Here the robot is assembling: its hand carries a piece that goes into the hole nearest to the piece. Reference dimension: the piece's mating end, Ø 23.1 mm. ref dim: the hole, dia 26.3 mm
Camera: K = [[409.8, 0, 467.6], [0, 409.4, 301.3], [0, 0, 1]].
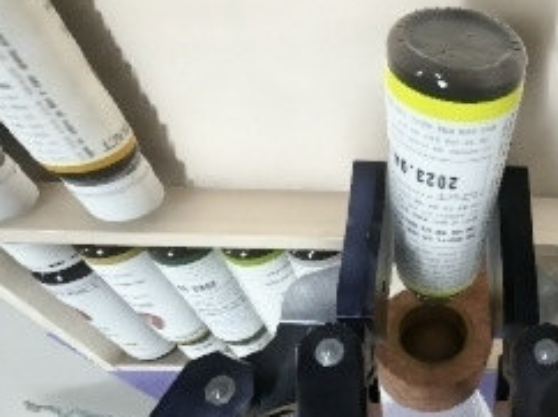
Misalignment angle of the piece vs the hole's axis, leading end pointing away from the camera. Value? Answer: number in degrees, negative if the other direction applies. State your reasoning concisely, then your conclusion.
If it were straight, the piece would be seen about 38° from end-on
It's seen about 34° from end-on
Its rear end leans 38 - 34 = 4° nearer to the camera, so its leading end points further from the camera
So: 4
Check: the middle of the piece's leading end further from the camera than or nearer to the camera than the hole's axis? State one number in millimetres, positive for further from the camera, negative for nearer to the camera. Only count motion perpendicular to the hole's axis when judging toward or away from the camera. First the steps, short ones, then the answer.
Leading end at (435, 283), hole at (433, 331)
Gap along the axis ≈ 34.0 mm
Pushed straight in, it lands at (431, 340)
Its miss has a component of 8.7 px nearer to the camera
Scale that way ≈ 2.31 px/mm
Offset = 8.7 / 2.31 = 3.8 mm
So: -3.8
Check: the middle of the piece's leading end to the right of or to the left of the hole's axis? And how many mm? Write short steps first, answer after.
Leading end at (435, 283), hole at (433, 331)
Gap along the axis ≈ 34.0 mm
Pushed straight in, it lands at (431, 340)
Its miss has a component of 1.2 px to the left
Scale that way ≈ 2.7 px/mm
Offset = 1.2 / 2.7 = 0.4 mm
So: 0.4 mm left
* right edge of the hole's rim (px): (468, 333)
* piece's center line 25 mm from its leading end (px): (440, 227)
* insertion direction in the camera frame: [-0.11, 0.58, 0.81]
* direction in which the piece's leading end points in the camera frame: [-0.12, 0.52, 0.84]
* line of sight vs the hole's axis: 32°
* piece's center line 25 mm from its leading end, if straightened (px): (439, 222)
